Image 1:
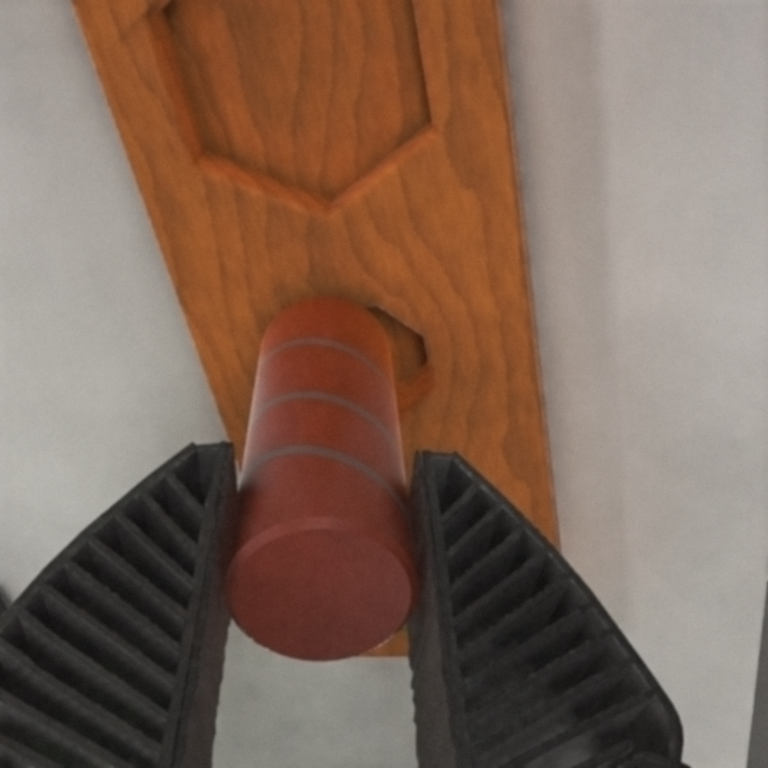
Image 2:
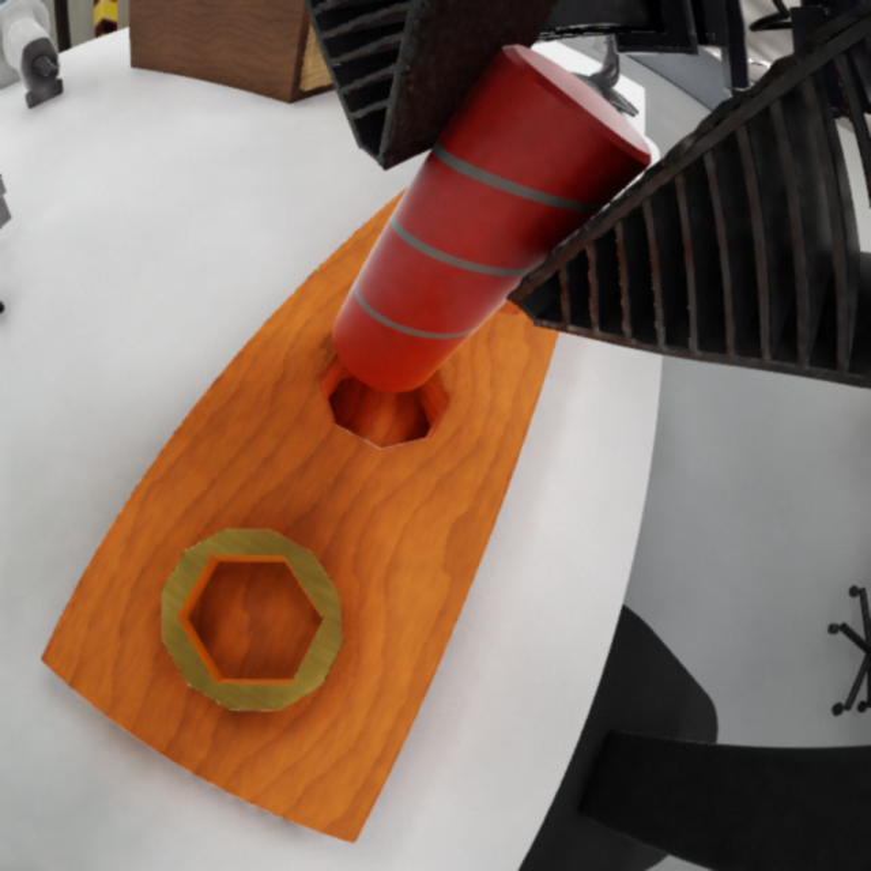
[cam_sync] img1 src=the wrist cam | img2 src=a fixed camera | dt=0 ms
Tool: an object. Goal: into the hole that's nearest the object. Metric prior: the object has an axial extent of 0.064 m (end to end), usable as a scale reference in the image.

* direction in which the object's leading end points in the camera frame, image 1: [-0.05, -0.50, 0.86]
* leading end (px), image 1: (325, 353)
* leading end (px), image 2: (384, 344)
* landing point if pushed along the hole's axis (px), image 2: (380, 356)
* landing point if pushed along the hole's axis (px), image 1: (330, 340)
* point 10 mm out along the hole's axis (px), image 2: (396, 361)
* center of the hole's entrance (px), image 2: (386, 388)
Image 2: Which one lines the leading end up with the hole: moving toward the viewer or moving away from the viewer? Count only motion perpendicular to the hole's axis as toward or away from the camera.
toward
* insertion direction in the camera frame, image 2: [-0.28, 0.43, 0.86]
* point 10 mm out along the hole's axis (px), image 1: (354, 398)
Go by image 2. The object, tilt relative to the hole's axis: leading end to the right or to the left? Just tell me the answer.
left
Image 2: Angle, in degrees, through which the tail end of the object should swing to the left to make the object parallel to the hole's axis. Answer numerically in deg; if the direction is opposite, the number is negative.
12
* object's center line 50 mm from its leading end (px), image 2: (524, 165)
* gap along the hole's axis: 4.4 mm
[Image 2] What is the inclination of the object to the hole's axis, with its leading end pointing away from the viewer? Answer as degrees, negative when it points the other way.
0
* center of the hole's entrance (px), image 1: (362, 368)
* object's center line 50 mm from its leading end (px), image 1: (322, 525)
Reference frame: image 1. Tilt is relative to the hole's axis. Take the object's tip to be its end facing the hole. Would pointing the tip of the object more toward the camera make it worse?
No
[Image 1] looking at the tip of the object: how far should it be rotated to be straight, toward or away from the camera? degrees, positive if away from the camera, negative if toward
-8°
